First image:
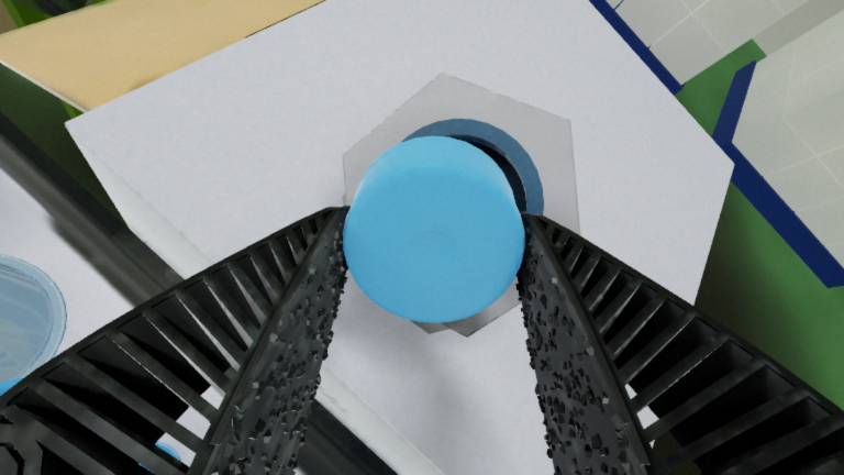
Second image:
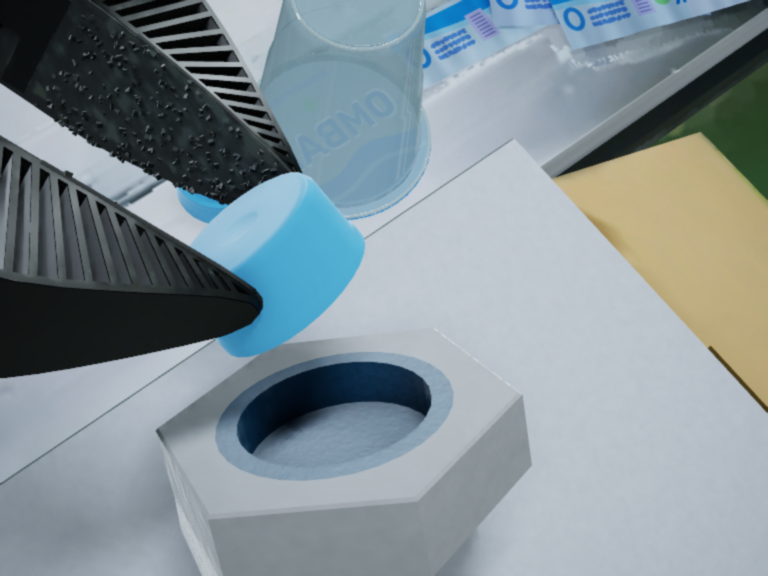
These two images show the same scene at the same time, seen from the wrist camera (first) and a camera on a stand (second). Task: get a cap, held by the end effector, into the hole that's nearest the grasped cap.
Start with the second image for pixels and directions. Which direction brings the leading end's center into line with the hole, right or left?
right
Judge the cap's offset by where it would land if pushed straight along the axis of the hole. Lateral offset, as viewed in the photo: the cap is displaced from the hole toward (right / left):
Left
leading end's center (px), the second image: (292, 290)
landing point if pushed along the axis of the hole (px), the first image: (453, 216)
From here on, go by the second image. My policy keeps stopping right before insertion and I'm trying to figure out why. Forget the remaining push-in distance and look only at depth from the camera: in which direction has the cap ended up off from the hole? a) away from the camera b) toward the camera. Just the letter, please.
a
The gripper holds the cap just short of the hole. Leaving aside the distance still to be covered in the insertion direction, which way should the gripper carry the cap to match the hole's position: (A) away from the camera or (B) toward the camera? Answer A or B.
B
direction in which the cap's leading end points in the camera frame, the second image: [0.58, 0.69, 0.43]
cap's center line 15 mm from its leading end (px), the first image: (433, 250)
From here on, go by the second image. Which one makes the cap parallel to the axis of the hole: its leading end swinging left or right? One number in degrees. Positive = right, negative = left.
-27
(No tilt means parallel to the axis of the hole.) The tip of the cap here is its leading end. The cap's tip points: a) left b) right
b
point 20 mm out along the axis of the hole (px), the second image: (314, 319)
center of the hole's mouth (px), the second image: (333, 410)
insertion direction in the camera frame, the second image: [0.16, 0.90, 0.41]
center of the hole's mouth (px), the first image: (454, 205)
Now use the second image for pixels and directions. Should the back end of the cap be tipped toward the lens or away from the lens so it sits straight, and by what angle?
Away from the lens, 2°
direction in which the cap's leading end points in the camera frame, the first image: [0.03, -0.46, 0.89]
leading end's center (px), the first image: (433, 216)
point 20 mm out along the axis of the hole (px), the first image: (440, 202)
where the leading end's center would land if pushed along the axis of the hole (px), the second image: (319, 410)
